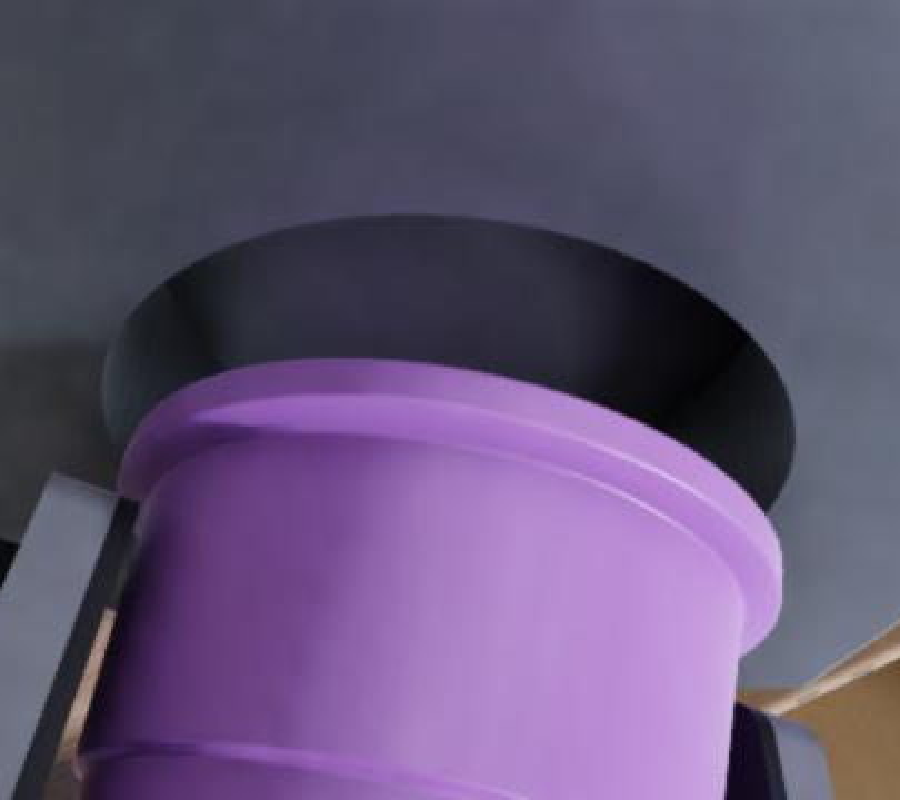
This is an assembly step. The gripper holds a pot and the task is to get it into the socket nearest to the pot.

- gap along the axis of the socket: 5 mm
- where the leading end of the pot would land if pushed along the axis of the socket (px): [450, 494]
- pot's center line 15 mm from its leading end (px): [415, 704]
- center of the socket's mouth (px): [443, 461]
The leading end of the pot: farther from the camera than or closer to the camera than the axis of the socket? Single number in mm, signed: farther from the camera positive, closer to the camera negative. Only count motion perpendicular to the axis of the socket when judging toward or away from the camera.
5
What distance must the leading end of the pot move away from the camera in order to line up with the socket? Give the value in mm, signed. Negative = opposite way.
-5
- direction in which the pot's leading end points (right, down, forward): [0.18, -0.84, 0.52]
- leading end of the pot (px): [446, 542]
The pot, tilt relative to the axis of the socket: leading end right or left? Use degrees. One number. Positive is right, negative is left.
5.5
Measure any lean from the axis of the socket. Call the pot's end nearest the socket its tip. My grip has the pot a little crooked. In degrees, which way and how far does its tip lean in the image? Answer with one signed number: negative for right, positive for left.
-5.5°
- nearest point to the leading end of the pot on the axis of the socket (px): [438, 510]
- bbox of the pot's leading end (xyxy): [129, 355, 782, 661]
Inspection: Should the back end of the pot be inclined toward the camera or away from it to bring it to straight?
The back end should be inclined 5.1° toward the camera.
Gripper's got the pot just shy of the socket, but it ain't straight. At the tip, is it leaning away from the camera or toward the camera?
Toward
